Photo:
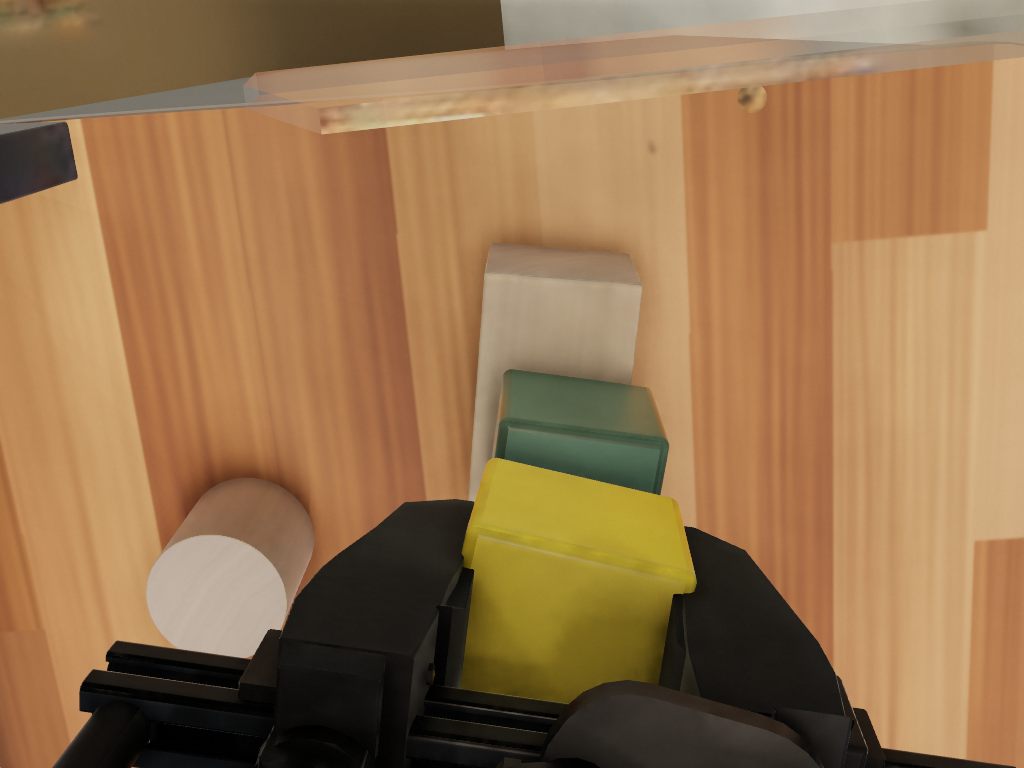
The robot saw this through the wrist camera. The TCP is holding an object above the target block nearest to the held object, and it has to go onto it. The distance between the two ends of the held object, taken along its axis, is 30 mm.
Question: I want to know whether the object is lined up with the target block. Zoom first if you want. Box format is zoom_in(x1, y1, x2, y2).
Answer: zoom_in(270, 278, 760, 768)
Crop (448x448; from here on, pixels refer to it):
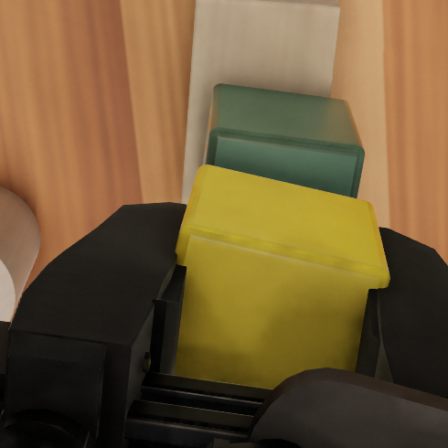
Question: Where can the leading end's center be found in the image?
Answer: (268, 260)
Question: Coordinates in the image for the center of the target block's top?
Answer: (277, 212)
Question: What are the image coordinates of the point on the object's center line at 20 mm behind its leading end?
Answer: (265, 311)
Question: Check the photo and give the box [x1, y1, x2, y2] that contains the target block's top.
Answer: [190, 128, 367, 292]
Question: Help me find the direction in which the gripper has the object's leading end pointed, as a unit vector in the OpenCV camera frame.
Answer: [0.06, -0.22, 0.97]
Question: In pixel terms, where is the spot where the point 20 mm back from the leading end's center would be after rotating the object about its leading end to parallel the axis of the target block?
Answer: (271, 321)
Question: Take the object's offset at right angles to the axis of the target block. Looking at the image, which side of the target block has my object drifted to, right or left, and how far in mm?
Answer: Left, 2.1 mm
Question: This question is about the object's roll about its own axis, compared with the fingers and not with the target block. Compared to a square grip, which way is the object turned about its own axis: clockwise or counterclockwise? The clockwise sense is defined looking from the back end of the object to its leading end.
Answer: Clockwise
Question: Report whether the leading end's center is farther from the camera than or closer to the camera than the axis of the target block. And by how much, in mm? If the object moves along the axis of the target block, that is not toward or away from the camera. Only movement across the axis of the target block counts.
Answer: 0.3 mm closer
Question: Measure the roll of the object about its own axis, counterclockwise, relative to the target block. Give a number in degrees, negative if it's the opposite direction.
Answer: -5
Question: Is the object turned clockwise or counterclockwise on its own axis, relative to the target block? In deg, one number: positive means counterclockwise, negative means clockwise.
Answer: -5
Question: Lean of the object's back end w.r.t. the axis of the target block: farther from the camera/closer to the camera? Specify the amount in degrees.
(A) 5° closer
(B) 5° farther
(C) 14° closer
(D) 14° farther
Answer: A
